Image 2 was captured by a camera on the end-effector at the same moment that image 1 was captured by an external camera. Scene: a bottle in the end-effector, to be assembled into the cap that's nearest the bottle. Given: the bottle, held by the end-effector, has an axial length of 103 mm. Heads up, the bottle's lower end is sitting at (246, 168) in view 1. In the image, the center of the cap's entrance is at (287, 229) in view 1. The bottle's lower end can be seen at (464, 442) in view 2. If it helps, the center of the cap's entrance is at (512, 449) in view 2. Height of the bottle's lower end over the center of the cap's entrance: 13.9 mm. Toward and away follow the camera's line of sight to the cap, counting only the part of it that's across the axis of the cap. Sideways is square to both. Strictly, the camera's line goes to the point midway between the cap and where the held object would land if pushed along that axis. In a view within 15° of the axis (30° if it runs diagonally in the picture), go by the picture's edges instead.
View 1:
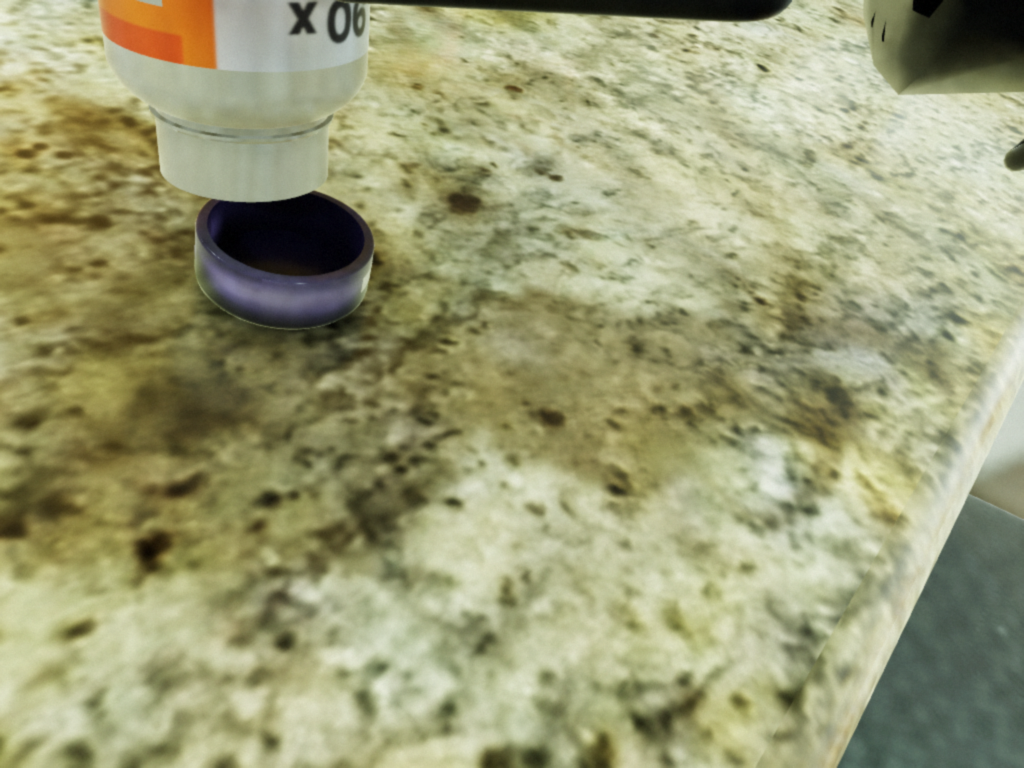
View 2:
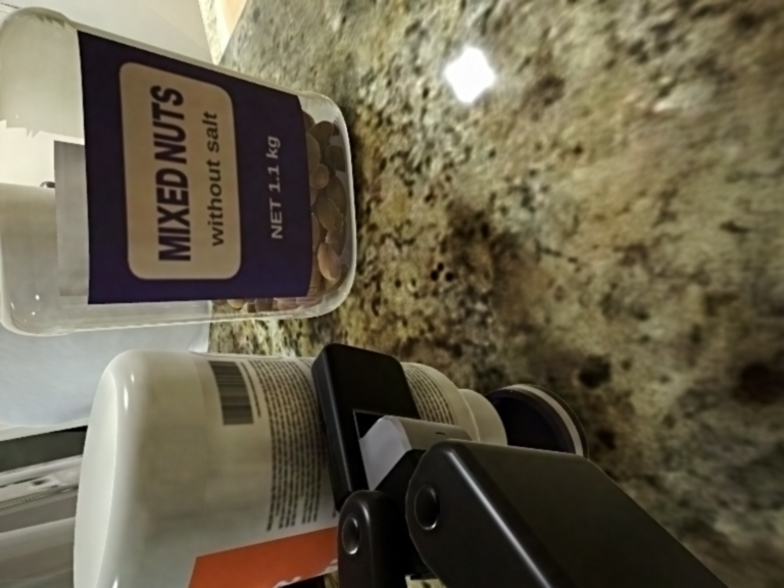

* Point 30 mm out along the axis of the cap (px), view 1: (300, 108)
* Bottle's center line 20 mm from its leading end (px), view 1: (242, 75)
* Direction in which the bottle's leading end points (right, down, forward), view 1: [-0.13, 0.81, 0.57]
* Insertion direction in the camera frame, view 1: [-0.25, 0.72, 0.64]
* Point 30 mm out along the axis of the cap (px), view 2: (454, 476)
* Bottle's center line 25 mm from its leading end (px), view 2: (407, 448)
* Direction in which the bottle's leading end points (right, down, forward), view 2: [0.77, 0.13, 0.62]
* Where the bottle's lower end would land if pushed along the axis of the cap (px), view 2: (489, 432)
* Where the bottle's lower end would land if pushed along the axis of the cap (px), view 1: (242, 222)

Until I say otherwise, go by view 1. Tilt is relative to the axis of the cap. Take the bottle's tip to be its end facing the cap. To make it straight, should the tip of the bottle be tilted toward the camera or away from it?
The tip should be tilted 8° away from the camera.

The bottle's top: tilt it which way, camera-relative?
Toward the camera.

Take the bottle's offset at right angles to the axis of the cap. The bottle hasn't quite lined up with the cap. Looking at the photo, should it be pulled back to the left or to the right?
It should be pulled back to the right.

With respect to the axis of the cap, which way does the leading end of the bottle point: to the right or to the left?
Right

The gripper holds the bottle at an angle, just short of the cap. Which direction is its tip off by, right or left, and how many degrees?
Right, 6 degrees
